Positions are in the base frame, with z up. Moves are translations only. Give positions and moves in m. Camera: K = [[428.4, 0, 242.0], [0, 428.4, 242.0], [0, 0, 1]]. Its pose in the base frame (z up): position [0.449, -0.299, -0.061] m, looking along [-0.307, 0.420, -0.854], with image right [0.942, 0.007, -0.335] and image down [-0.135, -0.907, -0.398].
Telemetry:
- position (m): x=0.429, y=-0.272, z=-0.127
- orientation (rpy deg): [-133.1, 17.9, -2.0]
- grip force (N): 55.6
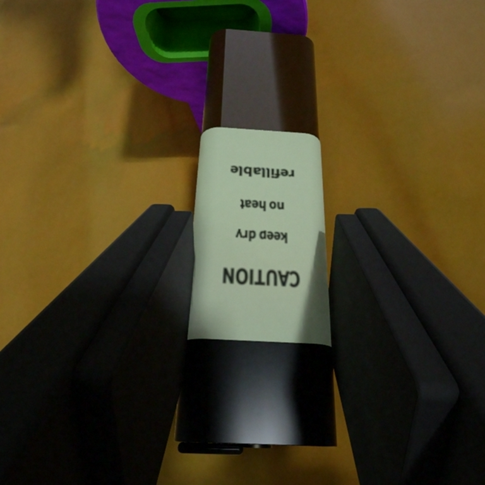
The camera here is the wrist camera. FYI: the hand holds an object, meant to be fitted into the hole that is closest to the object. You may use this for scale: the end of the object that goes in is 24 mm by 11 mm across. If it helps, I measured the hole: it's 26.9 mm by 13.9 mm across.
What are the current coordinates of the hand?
x=0.429, y=-0.272, z=-0.127
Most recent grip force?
55.6 N
